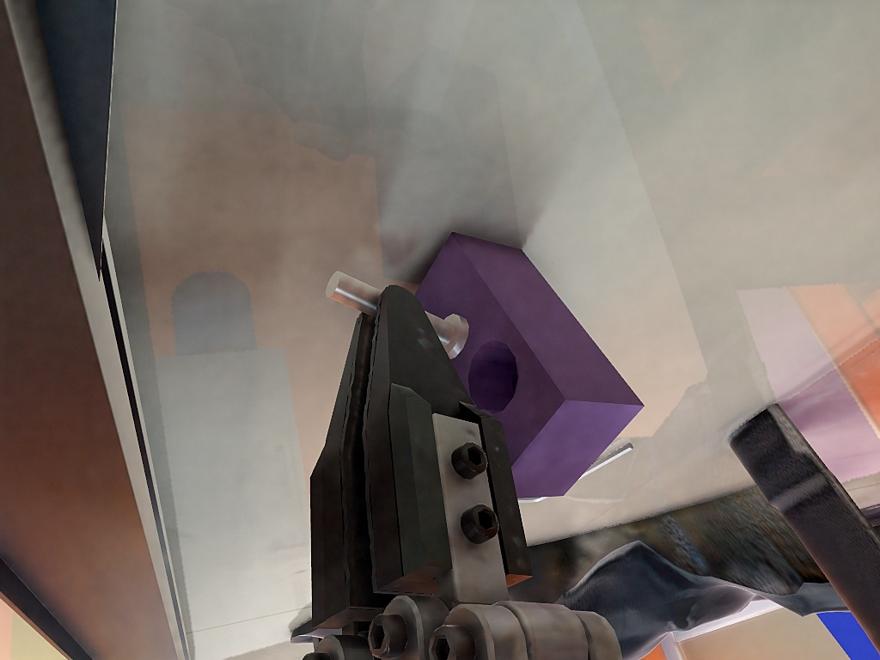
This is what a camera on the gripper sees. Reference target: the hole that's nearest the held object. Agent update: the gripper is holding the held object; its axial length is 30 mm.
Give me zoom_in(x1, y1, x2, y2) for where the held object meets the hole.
zoom_in(250, 220, 510, 480)
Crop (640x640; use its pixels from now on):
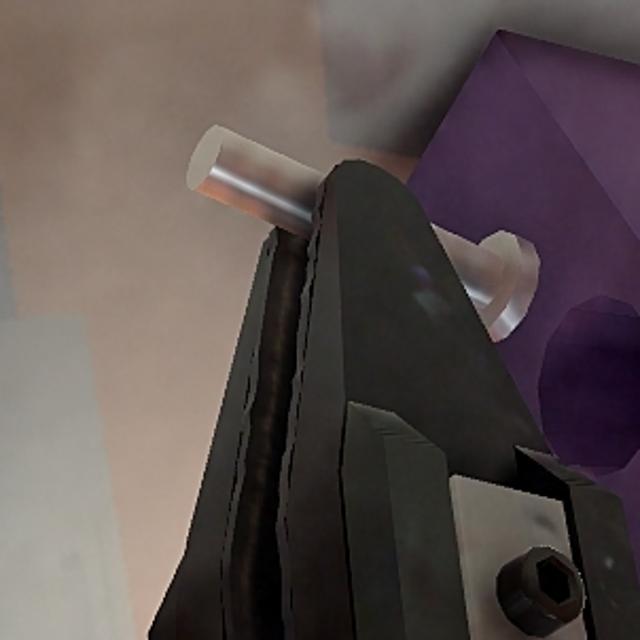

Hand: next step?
Swing the held object's tail end 14° toward the bottom of the picture and 6° to the near side, pivoting on its leading end. Move the held object 7.3 mm toward the bottom of the picture and 6.7 mm to the near side. Then guide it straight in.

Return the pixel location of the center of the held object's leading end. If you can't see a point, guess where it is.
(503, 291)

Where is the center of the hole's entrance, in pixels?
(596, 386)

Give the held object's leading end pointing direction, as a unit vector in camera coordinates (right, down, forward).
[0.79, 0.36, 0.49]

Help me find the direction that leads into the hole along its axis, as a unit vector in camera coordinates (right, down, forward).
[0.79, 0.11, 0.60]

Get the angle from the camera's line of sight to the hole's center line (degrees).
48°

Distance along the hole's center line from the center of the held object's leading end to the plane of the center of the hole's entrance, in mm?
6.0 mm

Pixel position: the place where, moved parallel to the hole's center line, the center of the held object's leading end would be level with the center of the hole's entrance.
(556, 298)
